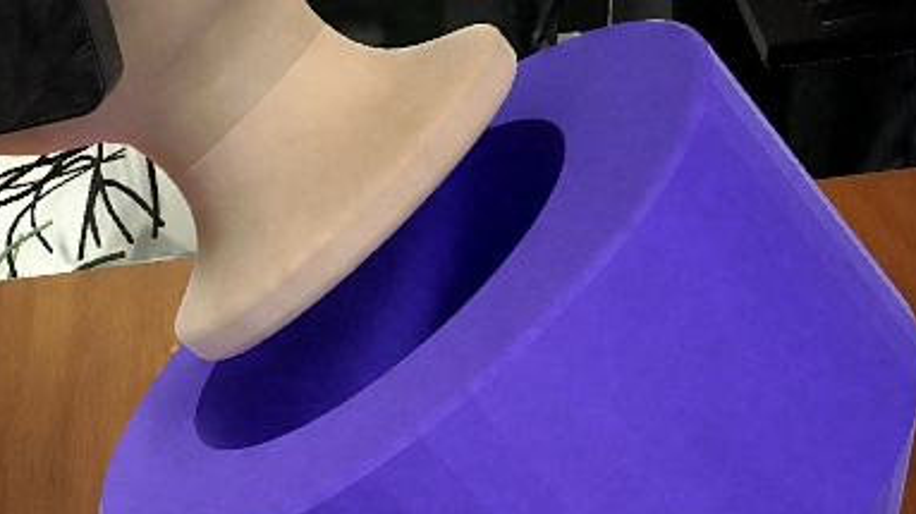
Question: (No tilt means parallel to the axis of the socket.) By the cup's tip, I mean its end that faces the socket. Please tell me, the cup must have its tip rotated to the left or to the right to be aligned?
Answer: To the left.
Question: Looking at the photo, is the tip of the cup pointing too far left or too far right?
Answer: It's pointing too far right.
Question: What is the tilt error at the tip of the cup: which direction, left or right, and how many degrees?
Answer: Right, 3°
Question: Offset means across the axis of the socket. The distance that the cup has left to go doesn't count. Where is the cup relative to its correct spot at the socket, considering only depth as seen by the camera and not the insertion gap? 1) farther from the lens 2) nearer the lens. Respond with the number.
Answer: 1
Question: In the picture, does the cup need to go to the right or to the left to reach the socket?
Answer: It needs to go to the left.
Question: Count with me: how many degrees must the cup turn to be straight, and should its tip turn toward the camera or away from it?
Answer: 6 degrees, away from the camera.
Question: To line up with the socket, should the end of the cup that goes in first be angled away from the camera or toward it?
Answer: away
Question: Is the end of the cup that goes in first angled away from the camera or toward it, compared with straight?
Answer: toward
